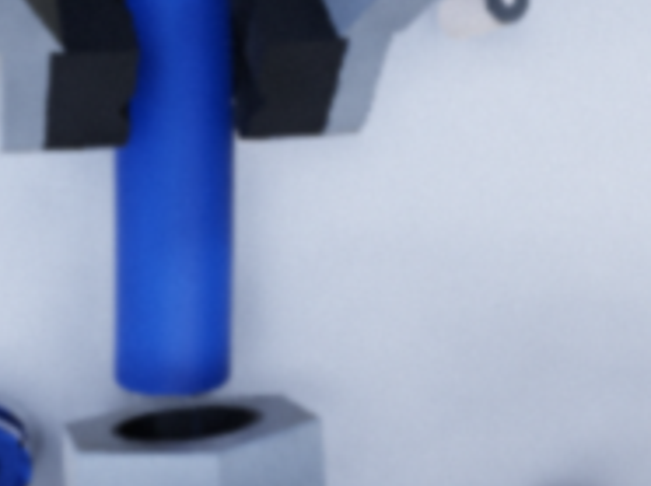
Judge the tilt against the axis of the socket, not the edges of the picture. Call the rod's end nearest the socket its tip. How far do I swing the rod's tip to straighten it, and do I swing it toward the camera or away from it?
8°, toward the camera

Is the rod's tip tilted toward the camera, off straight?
No.

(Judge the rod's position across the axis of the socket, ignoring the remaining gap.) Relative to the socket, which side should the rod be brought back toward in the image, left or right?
Right

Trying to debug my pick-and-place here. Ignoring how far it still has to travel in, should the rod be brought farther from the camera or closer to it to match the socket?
Closer

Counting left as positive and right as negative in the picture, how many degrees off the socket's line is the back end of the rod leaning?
-5°
